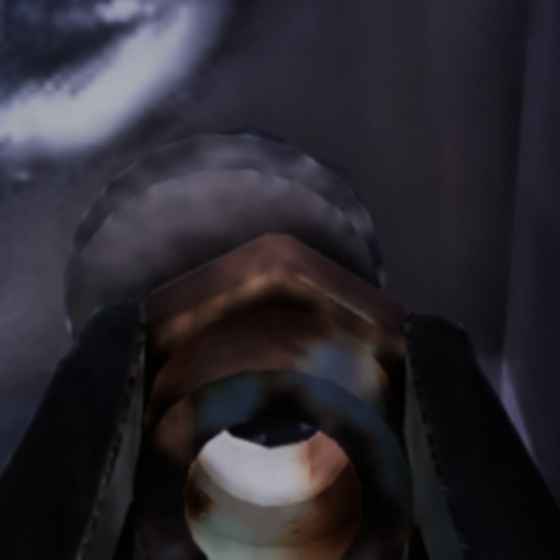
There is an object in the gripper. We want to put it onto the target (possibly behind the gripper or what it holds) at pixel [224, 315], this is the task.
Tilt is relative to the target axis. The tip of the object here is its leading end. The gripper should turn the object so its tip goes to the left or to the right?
So the tip goes to the left.

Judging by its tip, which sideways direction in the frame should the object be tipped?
Left

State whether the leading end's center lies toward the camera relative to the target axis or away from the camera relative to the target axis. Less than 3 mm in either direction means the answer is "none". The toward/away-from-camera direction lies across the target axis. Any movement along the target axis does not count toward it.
away

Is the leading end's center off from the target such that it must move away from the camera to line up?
no

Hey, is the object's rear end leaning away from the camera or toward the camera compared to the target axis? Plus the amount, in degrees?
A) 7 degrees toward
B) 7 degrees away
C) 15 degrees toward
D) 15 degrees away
A

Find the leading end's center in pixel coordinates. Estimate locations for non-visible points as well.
(272, 370)

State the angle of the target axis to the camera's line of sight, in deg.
39 degrees

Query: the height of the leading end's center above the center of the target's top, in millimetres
2.9 mm

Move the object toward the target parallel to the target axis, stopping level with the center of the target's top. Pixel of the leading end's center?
(270, 348)

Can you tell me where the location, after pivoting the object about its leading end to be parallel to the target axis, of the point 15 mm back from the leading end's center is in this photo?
(283, 512)

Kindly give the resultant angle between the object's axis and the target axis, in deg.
8 degrees
